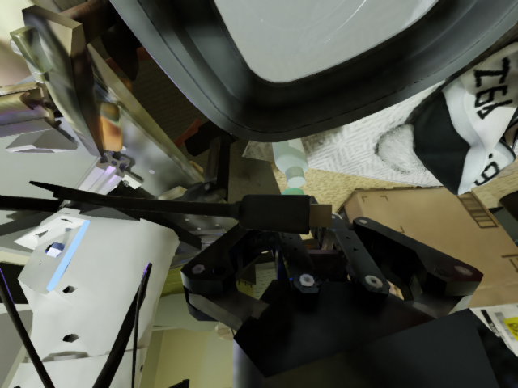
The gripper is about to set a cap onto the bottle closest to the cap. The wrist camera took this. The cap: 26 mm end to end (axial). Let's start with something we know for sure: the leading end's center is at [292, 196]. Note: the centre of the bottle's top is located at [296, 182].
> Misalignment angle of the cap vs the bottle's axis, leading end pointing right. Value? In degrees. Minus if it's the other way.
0

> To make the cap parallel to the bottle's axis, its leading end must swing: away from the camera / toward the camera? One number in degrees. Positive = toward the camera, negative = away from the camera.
+14

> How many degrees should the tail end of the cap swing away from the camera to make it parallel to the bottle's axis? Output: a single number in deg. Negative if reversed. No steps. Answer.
+14

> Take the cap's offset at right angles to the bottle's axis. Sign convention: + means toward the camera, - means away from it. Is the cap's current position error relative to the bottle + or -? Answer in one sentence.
The error is -.

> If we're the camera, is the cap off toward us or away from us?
away from us

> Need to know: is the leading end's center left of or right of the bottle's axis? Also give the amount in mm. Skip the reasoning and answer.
Left, 6.2 mm

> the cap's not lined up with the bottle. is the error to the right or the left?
to the left
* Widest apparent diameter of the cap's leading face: 24 px
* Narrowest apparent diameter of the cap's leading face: 17 px
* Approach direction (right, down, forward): [-0.07, -0.83, 0.56]
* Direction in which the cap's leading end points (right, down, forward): [0.00, -0.67, 0.74]
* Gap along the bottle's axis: 10.6 mm
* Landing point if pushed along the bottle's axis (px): [290, 187]
